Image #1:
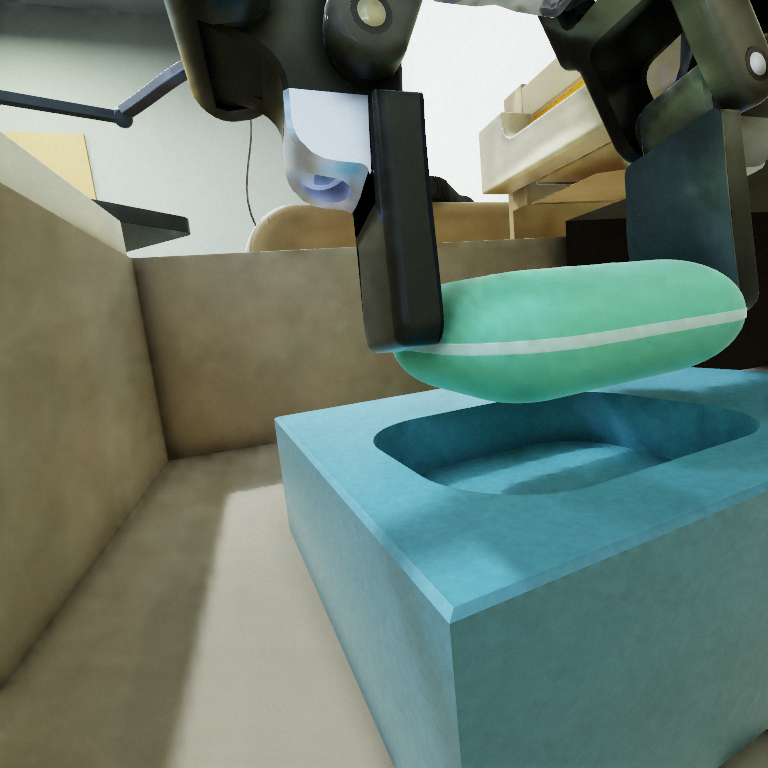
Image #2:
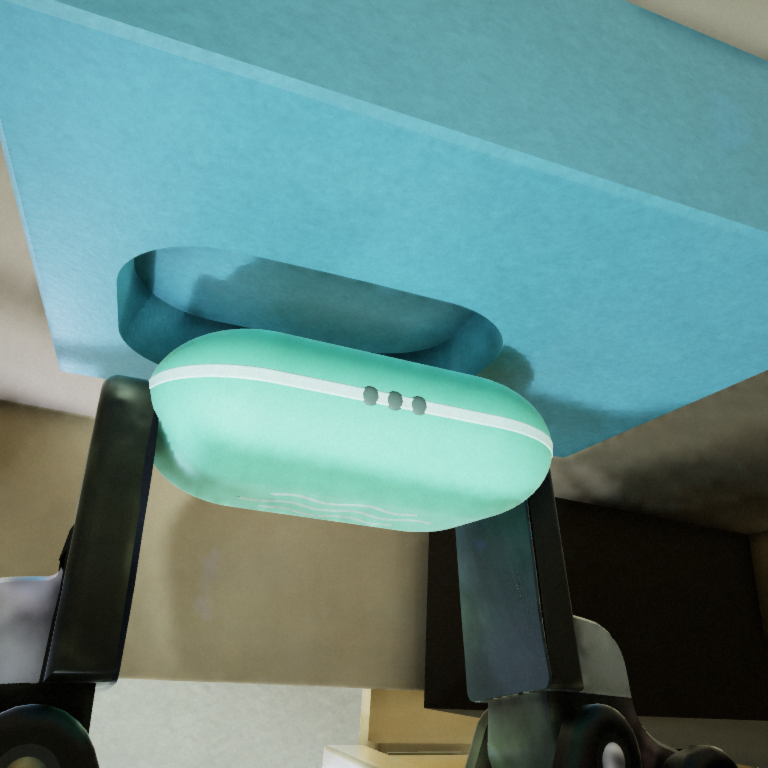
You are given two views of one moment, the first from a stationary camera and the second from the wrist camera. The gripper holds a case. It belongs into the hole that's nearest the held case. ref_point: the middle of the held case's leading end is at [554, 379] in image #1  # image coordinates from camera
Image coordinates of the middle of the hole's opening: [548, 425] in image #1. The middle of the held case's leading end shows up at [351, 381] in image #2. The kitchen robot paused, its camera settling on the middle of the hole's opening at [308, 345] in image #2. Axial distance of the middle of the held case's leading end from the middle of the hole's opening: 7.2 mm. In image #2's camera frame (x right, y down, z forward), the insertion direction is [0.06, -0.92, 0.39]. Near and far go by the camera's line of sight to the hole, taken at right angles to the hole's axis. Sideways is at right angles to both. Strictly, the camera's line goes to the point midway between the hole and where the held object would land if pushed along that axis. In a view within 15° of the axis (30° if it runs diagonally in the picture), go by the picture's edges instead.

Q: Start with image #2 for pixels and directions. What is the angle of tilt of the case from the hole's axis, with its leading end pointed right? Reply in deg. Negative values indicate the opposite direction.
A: 1

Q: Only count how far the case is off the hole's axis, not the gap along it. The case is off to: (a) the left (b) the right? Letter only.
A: b

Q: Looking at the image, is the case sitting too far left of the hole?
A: No

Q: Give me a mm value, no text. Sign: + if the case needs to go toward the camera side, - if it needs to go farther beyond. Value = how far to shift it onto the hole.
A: -3.1

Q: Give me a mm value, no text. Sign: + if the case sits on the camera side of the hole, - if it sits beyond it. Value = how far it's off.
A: 3.1

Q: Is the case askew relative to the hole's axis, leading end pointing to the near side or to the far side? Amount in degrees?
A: near side, 1°

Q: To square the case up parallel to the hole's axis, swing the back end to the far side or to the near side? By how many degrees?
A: near side, 1°
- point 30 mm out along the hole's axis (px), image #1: [541, 260]
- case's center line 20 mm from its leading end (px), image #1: [551, 277]
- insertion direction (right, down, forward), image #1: [0.10, 0.98, 0.15]
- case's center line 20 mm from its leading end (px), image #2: [338, 502]
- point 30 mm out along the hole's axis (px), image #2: [289, 520]
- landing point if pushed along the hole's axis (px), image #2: [354, 342]
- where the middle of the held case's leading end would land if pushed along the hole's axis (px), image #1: [556, 414]

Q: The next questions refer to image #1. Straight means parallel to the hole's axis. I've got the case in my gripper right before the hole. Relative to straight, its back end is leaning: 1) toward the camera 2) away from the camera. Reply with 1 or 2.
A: 1
